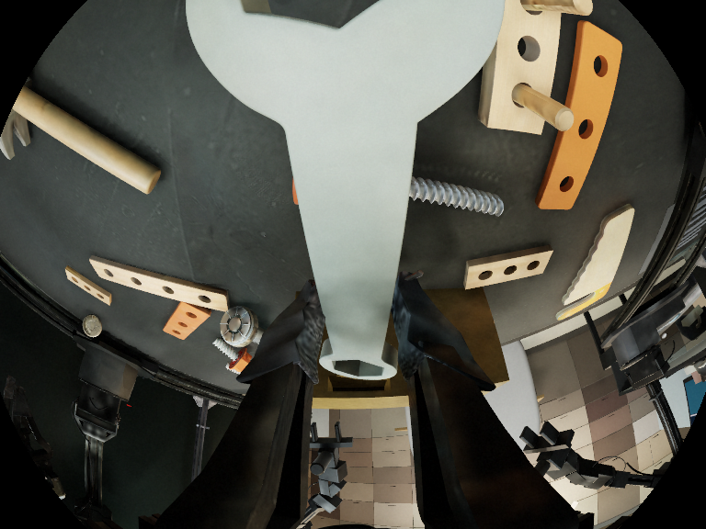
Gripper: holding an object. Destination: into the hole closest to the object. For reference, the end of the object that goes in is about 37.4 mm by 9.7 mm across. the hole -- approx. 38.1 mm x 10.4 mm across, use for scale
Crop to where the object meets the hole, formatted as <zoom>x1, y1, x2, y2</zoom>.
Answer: <zoom>220, 170, 520, 470</zoom>
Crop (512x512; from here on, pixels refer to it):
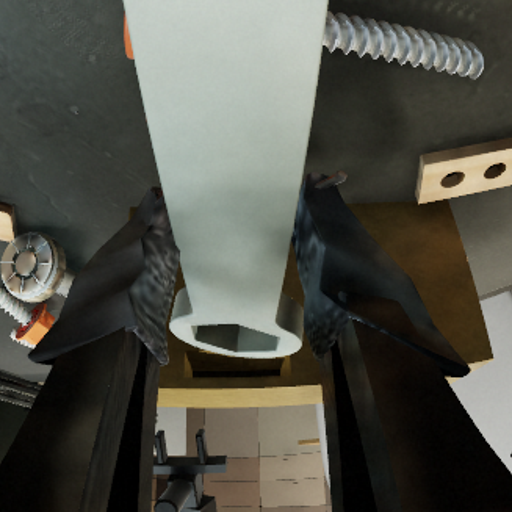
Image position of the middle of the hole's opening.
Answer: [237, 363]
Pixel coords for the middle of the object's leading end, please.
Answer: [238, 342]
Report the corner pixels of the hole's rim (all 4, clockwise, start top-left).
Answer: [184, 350], [289, 348], [291, 375], [183, 377]
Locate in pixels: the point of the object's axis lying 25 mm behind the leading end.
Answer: [237, 316]
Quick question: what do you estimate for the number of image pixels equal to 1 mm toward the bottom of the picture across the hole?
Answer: 2.6
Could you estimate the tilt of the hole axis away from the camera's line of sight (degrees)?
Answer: 14
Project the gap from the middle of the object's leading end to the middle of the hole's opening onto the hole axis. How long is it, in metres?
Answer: Unclear when looking along the axis: about 0.0120 to 0.0290 m. A side view would settle it.
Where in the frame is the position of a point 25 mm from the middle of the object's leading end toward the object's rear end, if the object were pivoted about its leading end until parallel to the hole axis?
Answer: [239, 316]
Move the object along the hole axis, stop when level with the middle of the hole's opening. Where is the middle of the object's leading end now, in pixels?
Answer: [237, 357]
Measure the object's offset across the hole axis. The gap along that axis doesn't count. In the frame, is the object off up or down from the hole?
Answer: up
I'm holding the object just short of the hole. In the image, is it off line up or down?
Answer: up
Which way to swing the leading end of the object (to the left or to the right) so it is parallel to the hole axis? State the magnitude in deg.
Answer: 1° left
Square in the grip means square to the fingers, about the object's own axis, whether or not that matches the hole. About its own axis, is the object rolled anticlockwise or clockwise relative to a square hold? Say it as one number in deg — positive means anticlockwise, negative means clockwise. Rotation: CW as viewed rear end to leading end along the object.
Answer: -8
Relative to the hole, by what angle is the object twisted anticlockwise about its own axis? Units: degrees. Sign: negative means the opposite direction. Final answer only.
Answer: -10
